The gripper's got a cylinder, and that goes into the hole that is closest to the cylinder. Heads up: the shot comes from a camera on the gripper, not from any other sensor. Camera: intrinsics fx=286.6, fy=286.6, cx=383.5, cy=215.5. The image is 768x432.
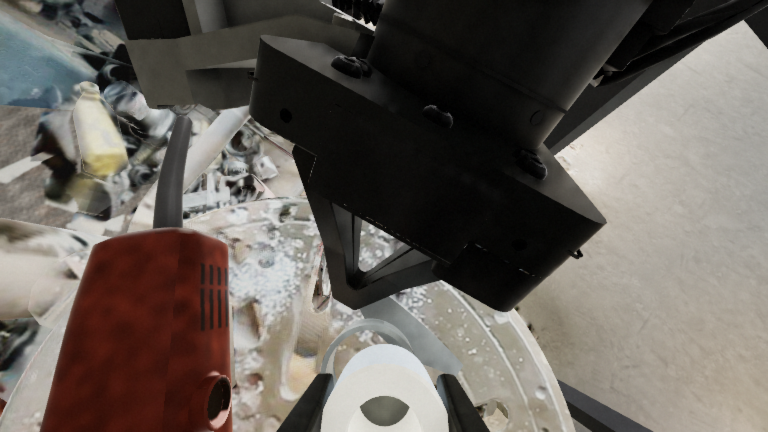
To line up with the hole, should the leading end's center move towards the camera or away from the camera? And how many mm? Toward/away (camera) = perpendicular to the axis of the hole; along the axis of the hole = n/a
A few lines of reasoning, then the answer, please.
Leading end at [384, 394], hole at [369, 377]
Gap along the axis ≈ 9.4 mm
Pushed straight in, it lands at [384, 385]
Its miss has a component of 7.4 px away from the camera
Scale that way ≈ 2.8 px/mm
Offset = 7.4 / 2.8 = 2.6 mm
Answer: 2.6 mm towards

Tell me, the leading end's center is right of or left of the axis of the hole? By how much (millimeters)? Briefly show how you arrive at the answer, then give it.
Leading end at [384, 394], hole at [369, 377]
Gap along the axis ≈ 9.4 mm
Pushed straight in, it lands at [384, 385]
Its miss has a component of 15.8 px right
Scale that way ≈ 2.53 px/mm
Offset = 15.8 / 2.53 = 6.2 mm
Answer: 6.2 mm right

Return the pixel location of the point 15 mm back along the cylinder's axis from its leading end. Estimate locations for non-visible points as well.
[384, 411]

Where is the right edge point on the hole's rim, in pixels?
[413, 380]

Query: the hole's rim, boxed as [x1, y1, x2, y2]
[325, 330, 413, 427]

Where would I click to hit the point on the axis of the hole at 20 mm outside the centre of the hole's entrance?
[366, 396]

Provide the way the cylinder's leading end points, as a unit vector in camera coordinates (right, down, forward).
[0.00, 0.25, 0.97]

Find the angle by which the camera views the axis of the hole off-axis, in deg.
16

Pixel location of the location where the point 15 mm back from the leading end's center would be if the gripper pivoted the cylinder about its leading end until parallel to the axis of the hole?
[384, 412]
